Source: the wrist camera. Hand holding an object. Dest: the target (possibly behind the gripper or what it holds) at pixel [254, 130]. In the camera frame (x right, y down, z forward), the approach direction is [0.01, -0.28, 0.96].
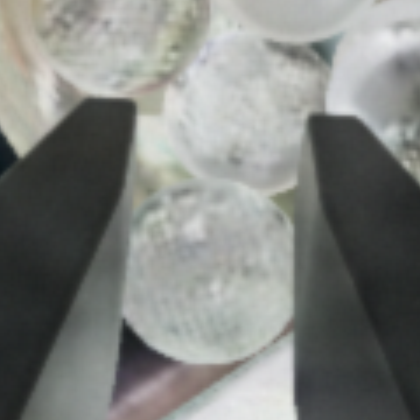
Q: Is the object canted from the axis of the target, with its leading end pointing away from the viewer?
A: Yes
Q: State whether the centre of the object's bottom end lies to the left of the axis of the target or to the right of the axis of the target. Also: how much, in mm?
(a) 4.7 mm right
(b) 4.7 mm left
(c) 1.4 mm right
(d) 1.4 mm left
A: b
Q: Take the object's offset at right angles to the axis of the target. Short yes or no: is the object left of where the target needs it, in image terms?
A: Yes
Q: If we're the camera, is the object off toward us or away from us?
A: away from us
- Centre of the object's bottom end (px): (207, 266)
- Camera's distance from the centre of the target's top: 11.7 cm
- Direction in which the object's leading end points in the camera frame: [0.01, -0.17, 0.99]
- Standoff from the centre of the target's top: 8.2 mm
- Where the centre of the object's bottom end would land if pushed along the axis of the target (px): (206, 217)
